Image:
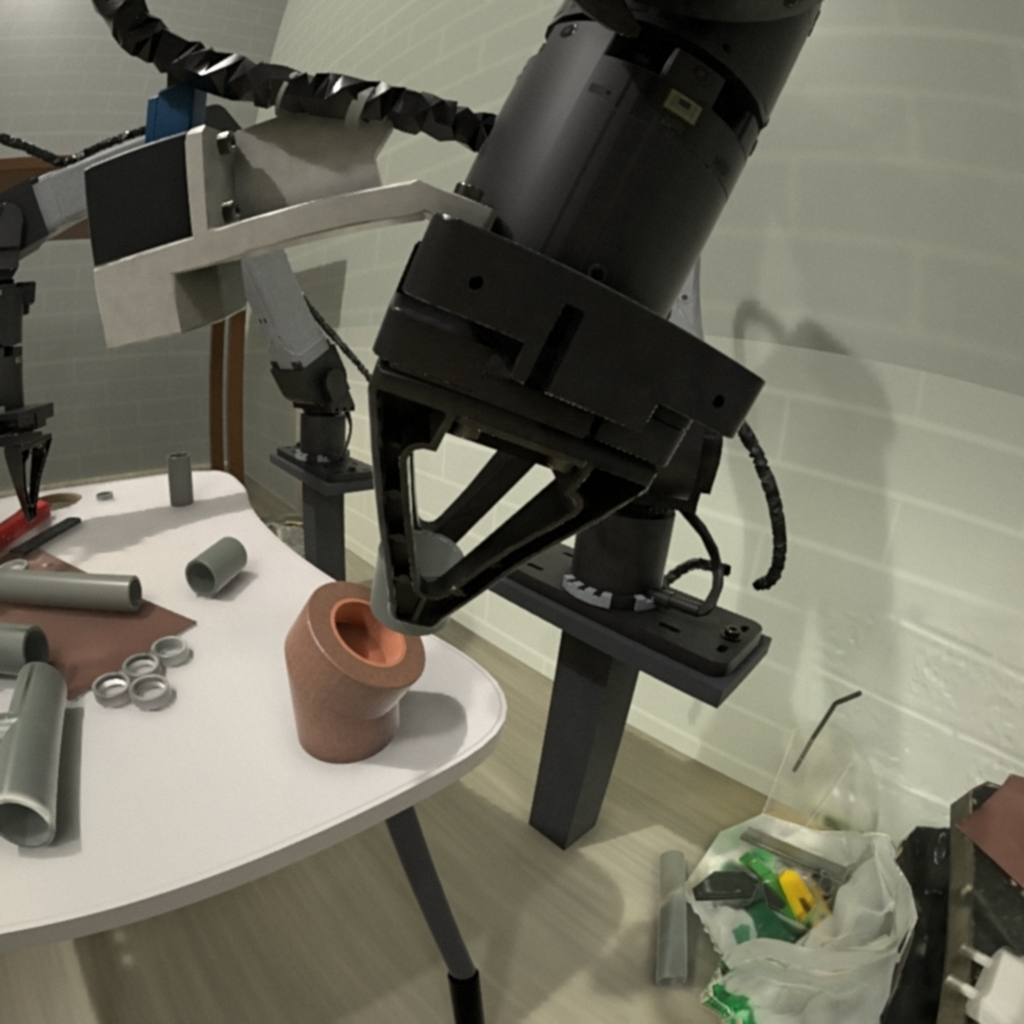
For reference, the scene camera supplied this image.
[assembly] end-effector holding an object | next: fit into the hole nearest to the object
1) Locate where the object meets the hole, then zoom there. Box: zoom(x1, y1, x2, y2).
zoom(250, 490, 530, 770)
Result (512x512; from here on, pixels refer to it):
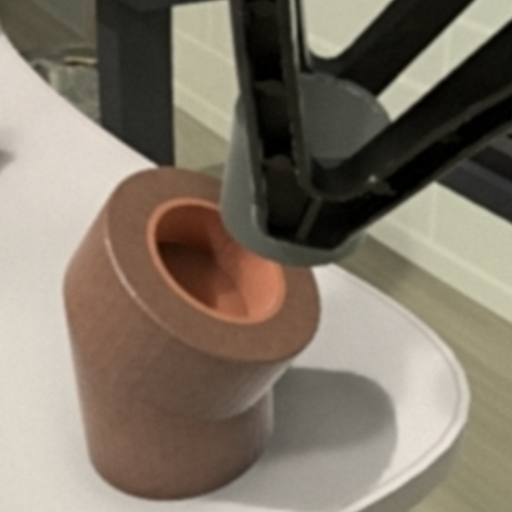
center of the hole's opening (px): [217, 258]
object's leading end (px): [293, 215]
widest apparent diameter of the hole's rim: 142 px
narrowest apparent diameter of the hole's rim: 88 px
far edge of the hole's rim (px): [244, 226]
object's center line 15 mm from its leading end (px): [307, 148]
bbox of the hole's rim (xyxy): [154, 204, 278, 316]
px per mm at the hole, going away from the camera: 3.0
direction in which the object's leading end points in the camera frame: [-0.27, 0.84, 0.47]
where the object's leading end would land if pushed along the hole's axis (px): [207, 321]
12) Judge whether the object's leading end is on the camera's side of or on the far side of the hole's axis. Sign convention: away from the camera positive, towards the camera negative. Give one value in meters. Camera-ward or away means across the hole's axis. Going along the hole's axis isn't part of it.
-0.0173
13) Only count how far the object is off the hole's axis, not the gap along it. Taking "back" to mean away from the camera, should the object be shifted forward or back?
back
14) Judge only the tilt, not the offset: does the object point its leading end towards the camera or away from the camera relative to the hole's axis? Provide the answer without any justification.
away
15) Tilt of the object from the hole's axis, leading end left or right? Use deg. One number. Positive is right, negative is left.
20
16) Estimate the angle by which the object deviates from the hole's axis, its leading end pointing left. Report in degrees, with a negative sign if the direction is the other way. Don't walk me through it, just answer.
-20
